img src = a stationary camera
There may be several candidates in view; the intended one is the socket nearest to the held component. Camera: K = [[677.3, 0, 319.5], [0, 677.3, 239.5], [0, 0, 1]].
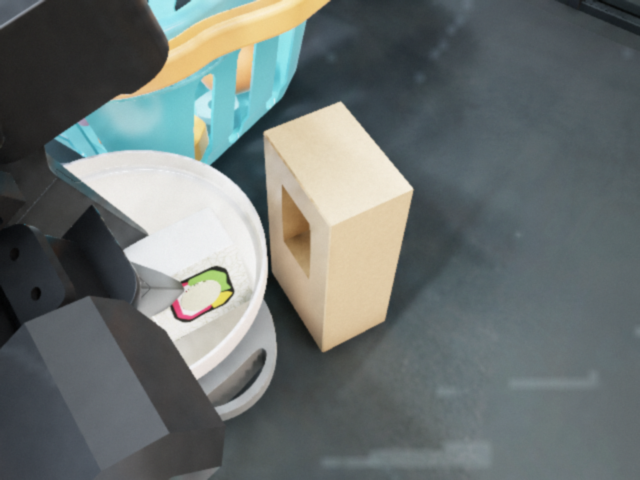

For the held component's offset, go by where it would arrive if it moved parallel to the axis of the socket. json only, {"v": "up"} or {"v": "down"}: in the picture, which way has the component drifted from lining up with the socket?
{"v": "up"}
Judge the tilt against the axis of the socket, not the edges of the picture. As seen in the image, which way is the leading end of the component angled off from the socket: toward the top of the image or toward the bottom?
top
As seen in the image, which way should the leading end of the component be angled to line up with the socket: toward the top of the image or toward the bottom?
bottom
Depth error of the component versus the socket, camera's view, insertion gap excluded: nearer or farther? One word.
farther
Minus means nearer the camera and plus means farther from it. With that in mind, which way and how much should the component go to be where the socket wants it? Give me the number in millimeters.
-2 mm
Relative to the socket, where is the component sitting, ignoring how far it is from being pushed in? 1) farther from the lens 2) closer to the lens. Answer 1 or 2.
1
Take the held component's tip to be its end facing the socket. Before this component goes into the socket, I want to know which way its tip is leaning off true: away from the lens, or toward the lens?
Toward the lens
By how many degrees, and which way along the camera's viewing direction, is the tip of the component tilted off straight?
5° toward the camera
